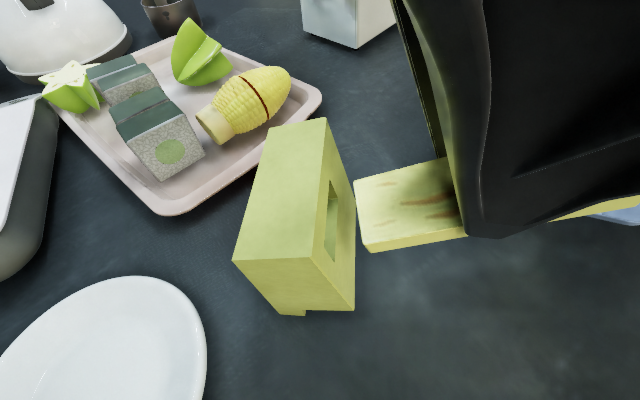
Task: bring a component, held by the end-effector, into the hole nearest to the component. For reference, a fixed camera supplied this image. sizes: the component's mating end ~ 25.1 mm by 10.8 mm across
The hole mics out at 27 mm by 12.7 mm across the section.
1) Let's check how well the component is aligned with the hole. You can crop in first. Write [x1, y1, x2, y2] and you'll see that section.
[280, 100, 490, 310]
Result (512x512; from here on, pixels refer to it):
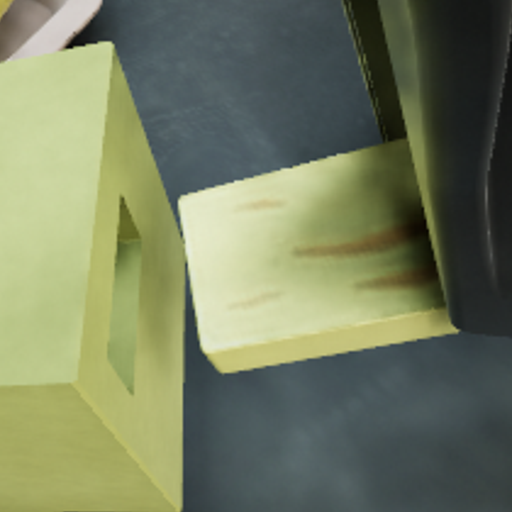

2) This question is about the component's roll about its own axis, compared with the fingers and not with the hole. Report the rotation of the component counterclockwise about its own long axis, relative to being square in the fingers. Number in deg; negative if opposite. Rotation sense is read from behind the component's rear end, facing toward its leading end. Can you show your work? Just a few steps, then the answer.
Across its leading end, its midline runs from [185, 212] to [209, 365]
Square in the fingers, that would run from [187, 218] to [206, 361]
So it's rolled about 8° counterclockwise
Final answer: 8

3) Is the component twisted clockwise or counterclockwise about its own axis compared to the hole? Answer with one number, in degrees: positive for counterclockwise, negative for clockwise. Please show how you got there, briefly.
Across its leading end, its midline runs from [185, 212] to [209, 365]
Matched to the hole, that would run from [188, 218] to [206, 361]
So it's rolled about 8° counterclockwise
Final answer: 8

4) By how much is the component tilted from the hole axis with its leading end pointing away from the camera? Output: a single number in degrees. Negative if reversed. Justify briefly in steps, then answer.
If it were straight, the component would be seen about 81° from end-on
It's seen about 81° from end-on
Its rear end leans 81 - 81 = 0°
Final answer: 0

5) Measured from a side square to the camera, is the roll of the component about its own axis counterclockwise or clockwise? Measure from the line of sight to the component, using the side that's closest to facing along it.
clockwise

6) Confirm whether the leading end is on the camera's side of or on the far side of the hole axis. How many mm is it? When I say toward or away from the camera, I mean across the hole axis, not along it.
6.2 mm to the far side

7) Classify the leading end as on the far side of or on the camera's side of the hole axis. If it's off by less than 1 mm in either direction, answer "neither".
far side
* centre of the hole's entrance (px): [126, 291]
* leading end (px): [196, 284]
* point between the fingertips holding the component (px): [455, 246]
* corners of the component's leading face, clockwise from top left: [176, 196], [193, 228], [217, 375], [200, 354]
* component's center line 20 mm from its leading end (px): [335, 254]
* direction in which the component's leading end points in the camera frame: [-0.93, 0.23, 0.29]
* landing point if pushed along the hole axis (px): [137, 289]
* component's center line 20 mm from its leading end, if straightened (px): [338, 272]
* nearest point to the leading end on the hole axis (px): [189, 286]
